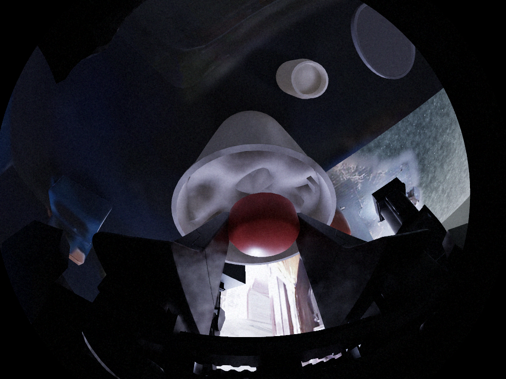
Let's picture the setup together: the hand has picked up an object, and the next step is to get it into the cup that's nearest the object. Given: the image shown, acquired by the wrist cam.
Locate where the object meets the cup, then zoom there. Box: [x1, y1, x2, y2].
[100, 60, 400, 360]
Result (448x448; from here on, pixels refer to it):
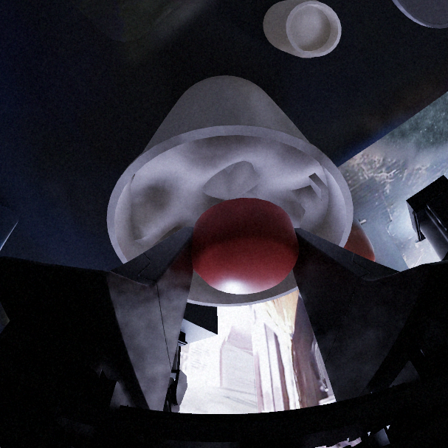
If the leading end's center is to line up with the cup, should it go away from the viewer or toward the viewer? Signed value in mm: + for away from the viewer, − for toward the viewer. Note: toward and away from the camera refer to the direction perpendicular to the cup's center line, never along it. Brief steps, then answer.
Leading end at (243, 237), cup at (231, 245)
Gap along the axis ≈ 3.6 mm
Pushed straight in, it lands at (242, 231)
Its miss has a component of 13.2 px toward the viewer
Scale that way ≈ 1.58 px/mm
Offset = 13.2 / 1.58 = 8.4 mm
So: +8.4
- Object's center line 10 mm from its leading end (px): (245, 256)
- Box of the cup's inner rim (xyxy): [114, 135, 345, 303]
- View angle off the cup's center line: 48 degrees
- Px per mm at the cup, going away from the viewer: 1.5
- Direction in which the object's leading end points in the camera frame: [-0.03, -0.61, 0.79]
